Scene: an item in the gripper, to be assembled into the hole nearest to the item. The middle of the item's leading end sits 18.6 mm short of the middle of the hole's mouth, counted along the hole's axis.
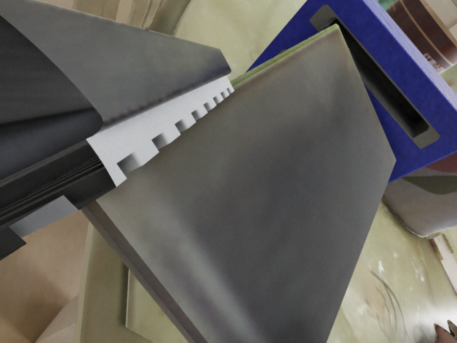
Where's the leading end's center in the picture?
(363, 98)
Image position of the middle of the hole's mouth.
(374, 78)
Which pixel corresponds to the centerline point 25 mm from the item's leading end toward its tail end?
(343, 124)
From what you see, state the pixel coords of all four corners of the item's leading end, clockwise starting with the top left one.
(325, 28), (338, 22), (397, 160), (384, 162)
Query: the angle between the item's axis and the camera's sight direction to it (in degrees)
30.3
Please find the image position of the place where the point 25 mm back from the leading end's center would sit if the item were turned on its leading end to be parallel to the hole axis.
(351, 120)
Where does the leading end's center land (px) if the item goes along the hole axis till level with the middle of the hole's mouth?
(370, 85)
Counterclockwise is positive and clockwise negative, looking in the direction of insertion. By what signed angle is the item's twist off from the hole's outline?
-18.1°
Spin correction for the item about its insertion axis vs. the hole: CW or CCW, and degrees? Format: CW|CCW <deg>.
CCW 18.1
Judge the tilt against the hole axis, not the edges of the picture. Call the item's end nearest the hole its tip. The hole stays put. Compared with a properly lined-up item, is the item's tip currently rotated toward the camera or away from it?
The tip is rotated 7.1° toward the camera.
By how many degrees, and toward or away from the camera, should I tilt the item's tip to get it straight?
7.1 degrees, away from the camera.
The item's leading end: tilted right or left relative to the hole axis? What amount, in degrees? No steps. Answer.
4.2° right
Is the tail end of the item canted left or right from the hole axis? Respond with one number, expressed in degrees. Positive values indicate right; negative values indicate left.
-4.2
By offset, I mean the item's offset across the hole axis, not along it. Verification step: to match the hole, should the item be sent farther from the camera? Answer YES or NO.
NO
